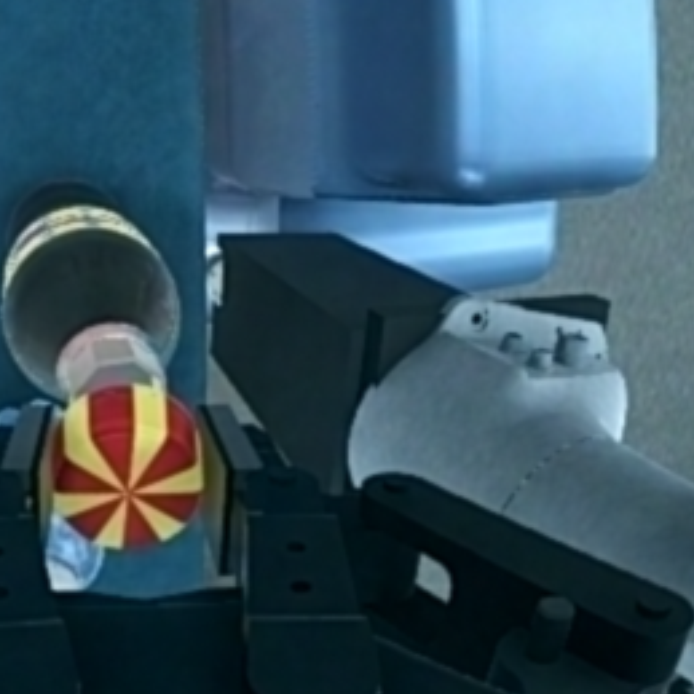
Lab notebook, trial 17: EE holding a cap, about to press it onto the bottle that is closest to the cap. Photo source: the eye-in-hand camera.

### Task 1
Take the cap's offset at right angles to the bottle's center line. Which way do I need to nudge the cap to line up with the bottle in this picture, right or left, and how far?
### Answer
Right, 2 mm

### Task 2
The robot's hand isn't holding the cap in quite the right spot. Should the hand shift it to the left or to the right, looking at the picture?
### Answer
It should shift it to the right.

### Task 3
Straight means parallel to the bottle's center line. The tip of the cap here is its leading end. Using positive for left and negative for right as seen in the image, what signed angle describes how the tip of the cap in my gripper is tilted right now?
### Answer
-7°

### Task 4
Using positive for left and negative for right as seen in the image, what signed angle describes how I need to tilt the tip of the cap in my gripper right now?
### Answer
7°

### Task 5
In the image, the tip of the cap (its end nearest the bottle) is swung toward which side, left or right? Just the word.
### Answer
right

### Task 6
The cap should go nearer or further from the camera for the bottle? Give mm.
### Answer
Further, 3 mm.

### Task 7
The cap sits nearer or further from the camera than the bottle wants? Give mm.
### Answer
Nearer, 3 mm.
